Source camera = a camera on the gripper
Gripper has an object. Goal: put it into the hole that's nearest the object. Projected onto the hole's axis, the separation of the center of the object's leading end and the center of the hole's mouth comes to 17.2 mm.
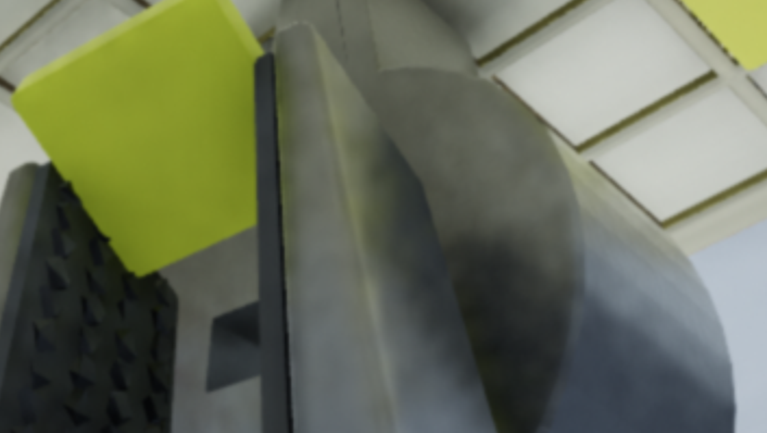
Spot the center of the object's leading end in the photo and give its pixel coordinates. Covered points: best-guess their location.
(233, 225)
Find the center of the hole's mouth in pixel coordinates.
(301, 321)
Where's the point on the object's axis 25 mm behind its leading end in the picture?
(108, 36)
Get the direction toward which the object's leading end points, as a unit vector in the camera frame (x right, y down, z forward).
[0.53, 0.81, 0.24]
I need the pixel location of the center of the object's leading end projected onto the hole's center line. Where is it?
(198, 255)
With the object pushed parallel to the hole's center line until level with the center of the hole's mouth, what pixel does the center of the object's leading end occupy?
(336, 293)
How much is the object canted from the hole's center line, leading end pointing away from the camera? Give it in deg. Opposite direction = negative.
-10
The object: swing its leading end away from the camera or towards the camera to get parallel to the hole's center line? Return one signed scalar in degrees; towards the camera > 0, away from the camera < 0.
-10
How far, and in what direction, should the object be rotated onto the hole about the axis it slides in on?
14 degrees clockwise
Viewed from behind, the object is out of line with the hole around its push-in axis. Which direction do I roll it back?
Clockwise
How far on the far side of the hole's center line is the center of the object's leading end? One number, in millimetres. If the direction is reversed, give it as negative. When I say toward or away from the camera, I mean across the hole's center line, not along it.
-2.6
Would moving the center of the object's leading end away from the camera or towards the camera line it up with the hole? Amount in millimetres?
away, 2.6 mm
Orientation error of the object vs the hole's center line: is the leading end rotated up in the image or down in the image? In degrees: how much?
down, 21°
